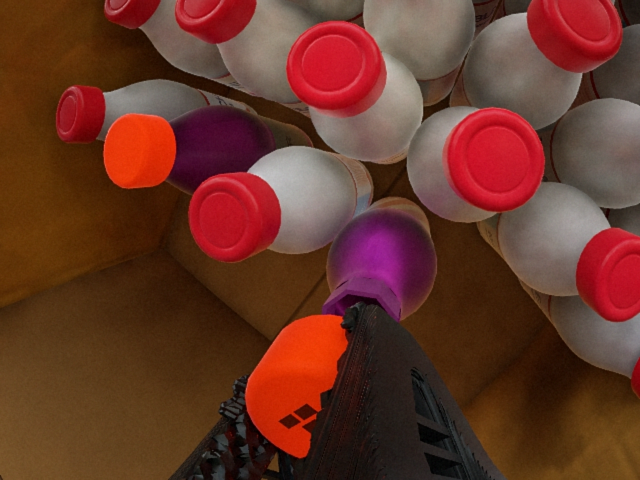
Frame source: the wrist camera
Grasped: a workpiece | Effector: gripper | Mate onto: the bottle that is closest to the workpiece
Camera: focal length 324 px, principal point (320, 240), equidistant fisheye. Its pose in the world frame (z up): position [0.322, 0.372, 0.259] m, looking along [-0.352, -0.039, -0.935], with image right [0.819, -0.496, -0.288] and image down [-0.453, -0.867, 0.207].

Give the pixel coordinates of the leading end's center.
(335, 373)
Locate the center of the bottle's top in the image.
(358, 326)
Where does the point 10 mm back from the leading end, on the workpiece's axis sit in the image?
(322, 404)
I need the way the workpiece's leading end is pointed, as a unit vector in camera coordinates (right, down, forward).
[0.28, -0.29, 0.91]
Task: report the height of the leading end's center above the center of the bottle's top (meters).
0.029
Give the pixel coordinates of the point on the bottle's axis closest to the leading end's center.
(333, 384)
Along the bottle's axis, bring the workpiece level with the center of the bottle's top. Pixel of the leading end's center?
(359, 317)
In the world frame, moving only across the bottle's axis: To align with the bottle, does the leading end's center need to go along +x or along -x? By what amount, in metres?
0.002 m -x
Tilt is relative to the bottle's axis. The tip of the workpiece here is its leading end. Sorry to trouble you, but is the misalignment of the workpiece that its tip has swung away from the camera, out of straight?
No
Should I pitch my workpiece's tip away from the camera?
Yes.
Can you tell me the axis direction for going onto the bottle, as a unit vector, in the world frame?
[0.00, 0.00, -1.00]
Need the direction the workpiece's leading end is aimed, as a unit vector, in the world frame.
[0.04, 0.08, -1.00]
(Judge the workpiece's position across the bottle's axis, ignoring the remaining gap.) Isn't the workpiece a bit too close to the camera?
Yes
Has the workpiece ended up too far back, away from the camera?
No
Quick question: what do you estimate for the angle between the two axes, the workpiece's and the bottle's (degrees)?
5
